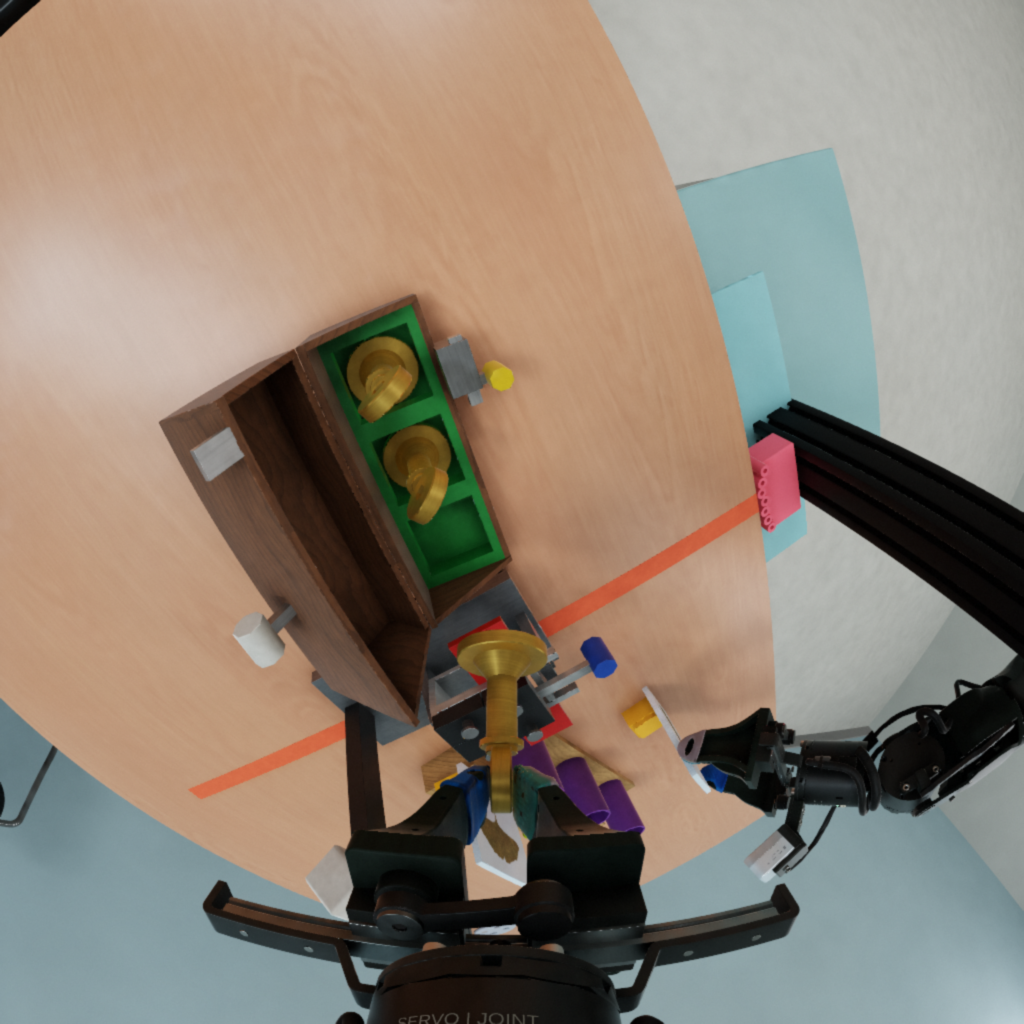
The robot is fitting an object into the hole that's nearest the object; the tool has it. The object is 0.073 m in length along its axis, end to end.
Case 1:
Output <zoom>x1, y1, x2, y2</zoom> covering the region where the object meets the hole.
<zoom>260, 470, 700, 910</zoom>
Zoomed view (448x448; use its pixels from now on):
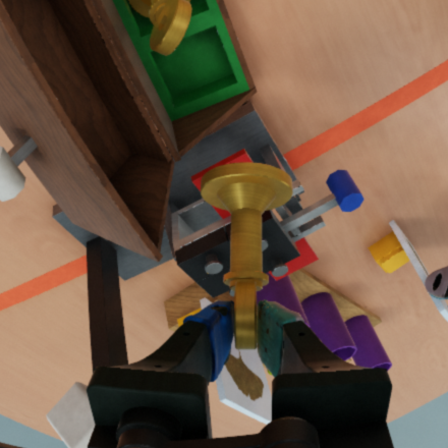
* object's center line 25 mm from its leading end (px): (246,236)
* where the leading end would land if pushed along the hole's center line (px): (204,67)
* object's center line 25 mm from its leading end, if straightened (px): (261,223)
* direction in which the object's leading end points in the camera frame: [0.00, -0.75, 0.66]
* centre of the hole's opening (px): (194,68)
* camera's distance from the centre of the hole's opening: 30.9 cm

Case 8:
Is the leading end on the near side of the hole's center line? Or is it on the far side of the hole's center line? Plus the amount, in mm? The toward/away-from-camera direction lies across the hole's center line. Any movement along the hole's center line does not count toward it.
far side, 2 mm

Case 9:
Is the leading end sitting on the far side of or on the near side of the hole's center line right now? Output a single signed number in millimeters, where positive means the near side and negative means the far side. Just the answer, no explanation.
-2

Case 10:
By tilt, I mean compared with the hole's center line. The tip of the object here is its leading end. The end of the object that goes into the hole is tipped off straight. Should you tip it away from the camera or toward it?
away
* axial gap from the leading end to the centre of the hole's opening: 106 mm

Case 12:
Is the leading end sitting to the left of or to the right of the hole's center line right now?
right

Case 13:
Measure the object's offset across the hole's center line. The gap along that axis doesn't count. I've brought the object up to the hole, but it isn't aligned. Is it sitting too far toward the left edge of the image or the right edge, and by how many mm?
The right edge, 6 mm
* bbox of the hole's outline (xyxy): [147, 25, 238, 108]

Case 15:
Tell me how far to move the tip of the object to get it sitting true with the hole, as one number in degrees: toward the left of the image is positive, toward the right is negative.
18.3°
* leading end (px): (246,183)
